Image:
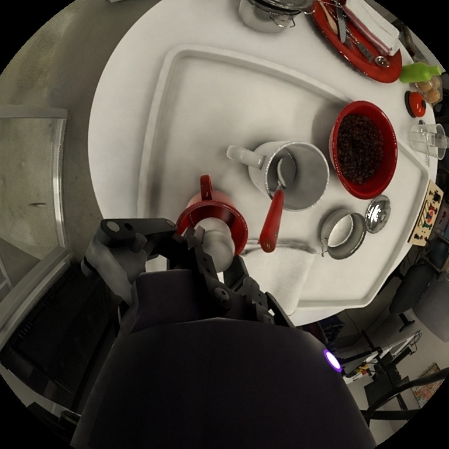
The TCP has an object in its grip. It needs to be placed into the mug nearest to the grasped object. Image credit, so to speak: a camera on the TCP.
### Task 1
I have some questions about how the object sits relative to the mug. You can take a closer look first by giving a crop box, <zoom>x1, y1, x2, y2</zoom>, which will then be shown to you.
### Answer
<zoom>120, 160, 300, 340</zoom>
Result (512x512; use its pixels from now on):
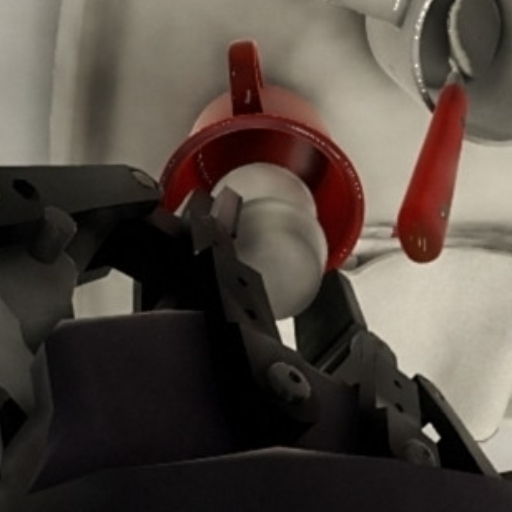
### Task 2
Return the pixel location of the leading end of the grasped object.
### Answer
(260, 218)
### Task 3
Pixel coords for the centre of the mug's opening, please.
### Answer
(260, 218)
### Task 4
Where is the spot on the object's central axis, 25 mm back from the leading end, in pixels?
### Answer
(264, 234)
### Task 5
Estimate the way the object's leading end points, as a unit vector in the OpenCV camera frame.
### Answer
[-0.11, -0.18, 0.98]
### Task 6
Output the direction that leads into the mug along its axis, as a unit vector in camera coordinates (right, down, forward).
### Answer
[-0.05, -0.40, 0.91]
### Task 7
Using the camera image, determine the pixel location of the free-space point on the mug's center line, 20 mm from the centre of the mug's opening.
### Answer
(259, 241)
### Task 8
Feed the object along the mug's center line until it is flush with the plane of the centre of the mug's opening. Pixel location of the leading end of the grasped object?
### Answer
(261, 206)
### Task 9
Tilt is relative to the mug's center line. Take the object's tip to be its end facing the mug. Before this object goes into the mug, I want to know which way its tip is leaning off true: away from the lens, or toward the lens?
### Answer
Away from the lens
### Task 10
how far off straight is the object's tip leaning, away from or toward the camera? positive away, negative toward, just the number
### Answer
+13°
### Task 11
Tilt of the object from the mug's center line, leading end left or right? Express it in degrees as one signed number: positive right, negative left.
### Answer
-3
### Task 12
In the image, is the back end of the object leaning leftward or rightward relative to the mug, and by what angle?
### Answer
Rightward, 3°
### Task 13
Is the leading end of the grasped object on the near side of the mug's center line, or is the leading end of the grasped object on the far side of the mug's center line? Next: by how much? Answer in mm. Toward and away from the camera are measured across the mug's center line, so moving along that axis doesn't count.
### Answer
5.4 mm to the near side
